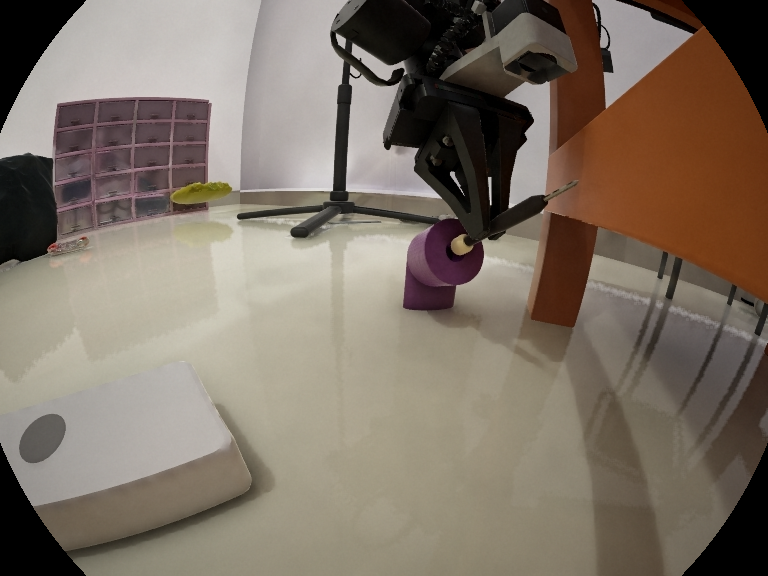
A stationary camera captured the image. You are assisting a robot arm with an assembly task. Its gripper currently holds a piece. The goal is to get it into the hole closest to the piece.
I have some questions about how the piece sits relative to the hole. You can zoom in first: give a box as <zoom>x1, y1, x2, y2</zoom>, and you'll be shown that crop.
<zoom>420, 200, 520, 300</zoom>
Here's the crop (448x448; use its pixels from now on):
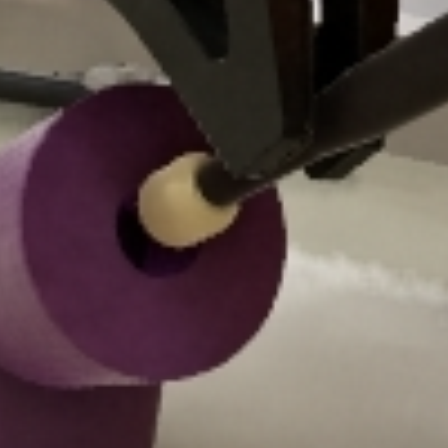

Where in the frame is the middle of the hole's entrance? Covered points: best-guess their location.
[160, 228]

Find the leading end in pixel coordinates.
[169, 211]

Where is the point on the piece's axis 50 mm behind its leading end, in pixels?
[349, 112]

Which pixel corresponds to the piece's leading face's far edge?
[200, 201]

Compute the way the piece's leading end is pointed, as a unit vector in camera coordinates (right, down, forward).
[-0.24, 0.13, 0.96]

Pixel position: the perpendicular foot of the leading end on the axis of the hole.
[161, 228]

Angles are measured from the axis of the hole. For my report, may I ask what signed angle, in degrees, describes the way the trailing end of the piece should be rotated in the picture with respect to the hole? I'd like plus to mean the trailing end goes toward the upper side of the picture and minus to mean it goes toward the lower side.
-5°

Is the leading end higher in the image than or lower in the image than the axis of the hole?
Higher

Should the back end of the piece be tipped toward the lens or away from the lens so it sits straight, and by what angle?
Toward the lens, 4°

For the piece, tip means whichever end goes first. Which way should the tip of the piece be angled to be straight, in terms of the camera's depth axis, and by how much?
Away from the camera, 4°

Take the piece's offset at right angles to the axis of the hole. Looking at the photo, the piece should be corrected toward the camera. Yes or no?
Yes

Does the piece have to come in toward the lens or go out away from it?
in
